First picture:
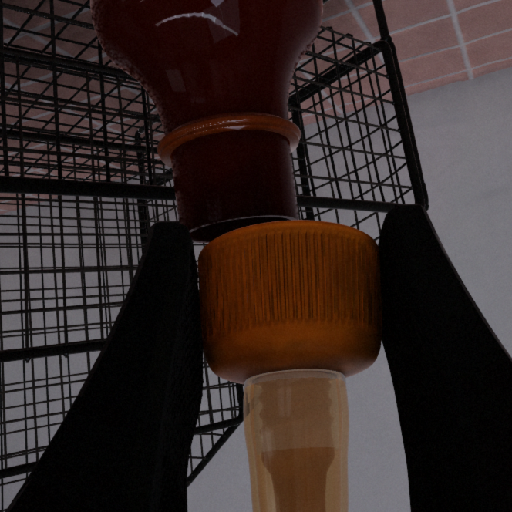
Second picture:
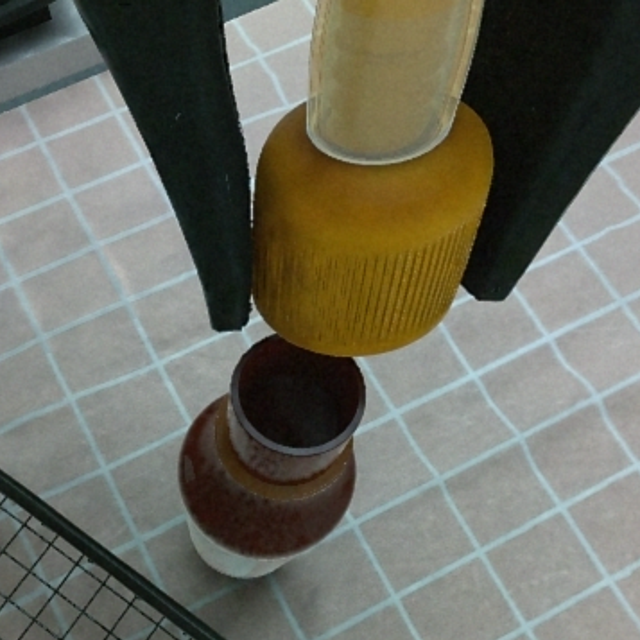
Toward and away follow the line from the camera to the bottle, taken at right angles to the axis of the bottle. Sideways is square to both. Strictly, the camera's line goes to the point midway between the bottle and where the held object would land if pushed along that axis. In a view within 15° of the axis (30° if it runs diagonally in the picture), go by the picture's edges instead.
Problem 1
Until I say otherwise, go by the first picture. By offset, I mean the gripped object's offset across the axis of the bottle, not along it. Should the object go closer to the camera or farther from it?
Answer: Farther
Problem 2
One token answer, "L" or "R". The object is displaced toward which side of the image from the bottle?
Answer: R
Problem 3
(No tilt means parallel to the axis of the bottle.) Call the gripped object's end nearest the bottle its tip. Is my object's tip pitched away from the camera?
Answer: Yes.
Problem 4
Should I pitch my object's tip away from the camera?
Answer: No.
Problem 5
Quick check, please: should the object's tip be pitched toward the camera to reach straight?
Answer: Yes
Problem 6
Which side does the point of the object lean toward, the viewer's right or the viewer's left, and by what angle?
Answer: The viewer's right, 5°
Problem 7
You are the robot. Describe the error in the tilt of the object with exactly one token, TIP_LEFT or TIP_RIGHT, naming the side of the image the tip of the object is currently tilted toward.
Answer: TIP_RIGHT
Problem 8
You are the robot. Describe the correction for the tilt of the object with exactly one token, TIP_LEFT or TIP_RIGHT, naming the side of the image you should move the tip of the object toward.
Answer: TIP_LEFT
